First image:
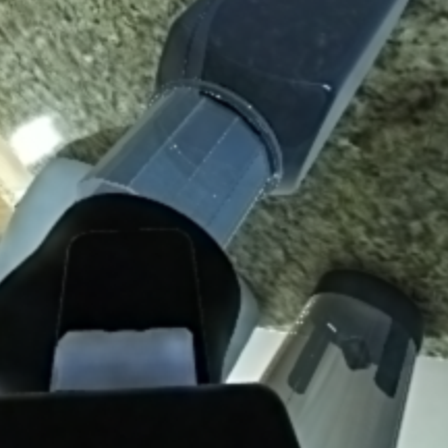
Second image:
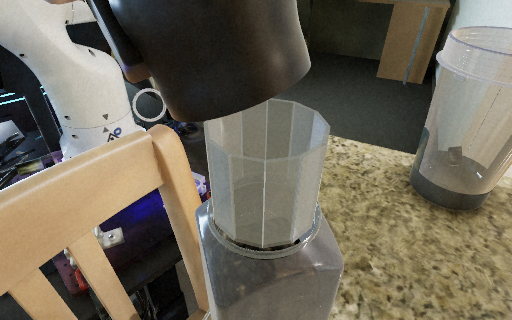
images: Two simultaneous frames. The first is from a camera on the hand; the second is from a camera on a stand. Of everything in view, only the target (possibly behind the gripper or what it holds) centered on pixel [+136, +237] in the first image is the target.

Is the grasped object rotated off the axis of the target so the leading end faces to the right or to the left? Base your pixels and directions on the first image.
left
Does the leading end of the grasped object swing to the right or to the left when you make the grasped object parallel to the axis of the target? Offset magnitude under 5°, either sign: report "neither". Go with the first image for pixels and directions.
right
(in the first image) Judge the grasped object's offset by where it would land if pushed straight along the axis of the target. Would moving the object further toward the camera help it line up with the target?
No
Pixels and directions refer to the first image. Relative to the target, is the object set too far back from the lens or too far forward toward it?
Too far forward toward the lens, 9 mm.
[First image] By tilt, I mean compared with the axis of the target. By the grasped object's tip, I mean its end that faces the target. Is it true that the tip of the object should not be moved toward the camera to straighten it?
No
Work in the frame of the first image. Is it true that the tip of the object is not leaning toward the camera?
Yes
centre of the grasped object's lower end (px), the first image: [141, 276]
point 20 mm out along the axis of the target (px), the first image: [87, 299]
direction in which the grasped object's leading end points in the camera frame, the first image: [0.37, -0.45, 0.81]
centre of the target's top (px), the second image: [266, 124]
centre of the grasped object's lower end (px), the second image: [238, 85]
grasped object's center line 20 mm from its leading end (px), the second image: [214, 20]
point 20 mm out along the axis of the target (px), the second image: [268, 62]
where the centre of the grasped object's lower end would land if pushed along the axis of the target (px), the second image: [239, 115]
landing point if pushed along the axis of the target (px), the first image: [166, 242]
